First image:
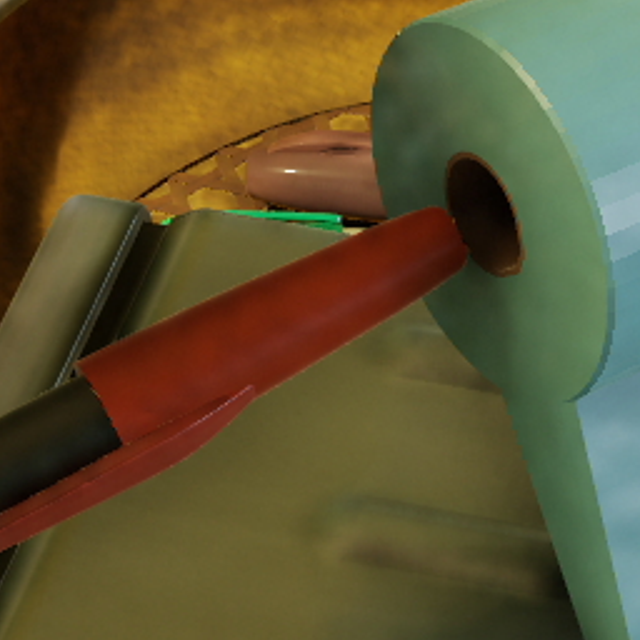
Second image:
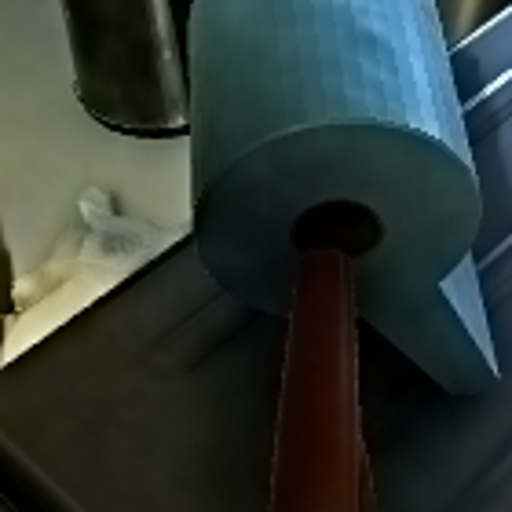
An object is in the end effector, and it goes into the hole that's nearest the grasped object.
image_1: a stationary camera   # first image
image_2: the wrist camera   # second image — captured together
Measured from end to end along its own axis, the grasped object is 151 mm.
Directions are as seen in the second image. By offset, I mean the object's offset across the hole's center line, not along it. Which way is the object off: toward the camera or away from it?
Away from the camera, 2.2 mm.
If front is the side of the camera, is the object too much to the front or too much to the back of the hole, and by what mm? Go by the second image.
Too much to the back, 2.2 mm.
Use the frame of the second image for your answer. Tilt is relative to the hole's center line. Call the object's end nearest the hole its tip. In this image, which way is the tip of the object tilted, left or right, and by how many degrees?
Right, 8 degrees
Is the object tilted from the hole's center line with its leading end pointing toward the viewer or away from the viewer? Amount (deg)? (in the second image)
Toward, 13°
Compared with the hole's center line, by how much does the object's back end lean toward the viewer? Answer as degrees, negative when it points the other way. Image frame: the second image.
-13
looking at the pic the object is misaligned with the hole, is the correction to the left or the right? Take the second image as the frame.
to the right
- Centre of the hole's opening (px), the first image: (483, 216)
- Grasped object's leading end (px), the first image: (451, 234)
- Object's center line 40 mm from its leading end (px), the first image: (72, 430)
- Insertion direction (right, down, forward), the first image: [0.79, -0.36, 0.50]
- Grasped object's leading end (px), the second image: (325, 257)
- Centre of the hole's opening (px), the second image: (337, 232)
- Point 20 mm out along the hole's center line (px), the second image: (353, 351)
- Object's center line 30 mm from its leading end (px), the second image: (315, 473)
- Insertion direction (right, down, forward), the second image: [-0.08, -0.80, 0.59]
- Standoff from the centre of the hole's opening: 2.3 mm
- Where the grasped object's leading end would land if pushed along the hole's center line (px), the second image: (324, 245)
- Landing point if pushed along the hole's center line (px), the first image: (471, 226)
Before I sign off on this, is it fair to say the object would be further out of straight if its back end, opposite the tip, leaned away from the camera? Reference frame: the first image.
Yes
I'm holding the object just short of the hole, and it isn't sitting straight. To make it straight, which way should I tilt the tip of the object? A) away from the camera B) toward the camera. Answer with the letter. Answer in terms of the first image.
A
